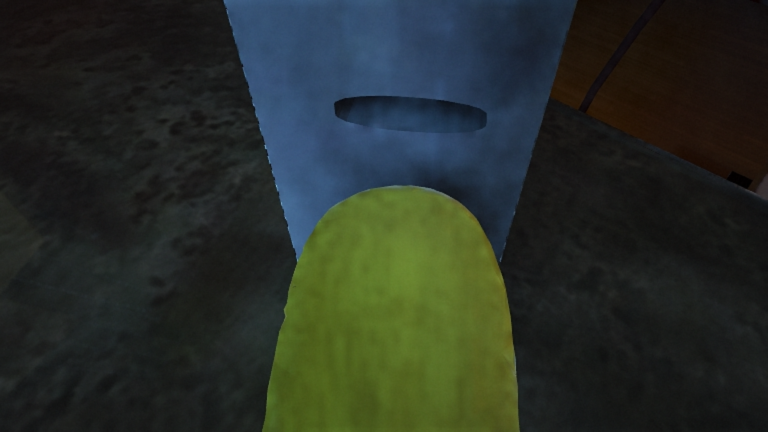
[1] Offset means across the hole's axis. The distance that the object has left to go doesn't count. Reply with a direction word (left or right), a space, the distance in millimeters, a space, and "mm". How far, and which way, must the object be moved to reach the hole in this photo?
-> left 0.7 mm
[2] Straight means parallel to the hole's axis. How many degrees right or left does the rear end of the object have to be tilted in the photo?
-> 8° left.
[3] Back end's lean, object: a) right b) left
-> a
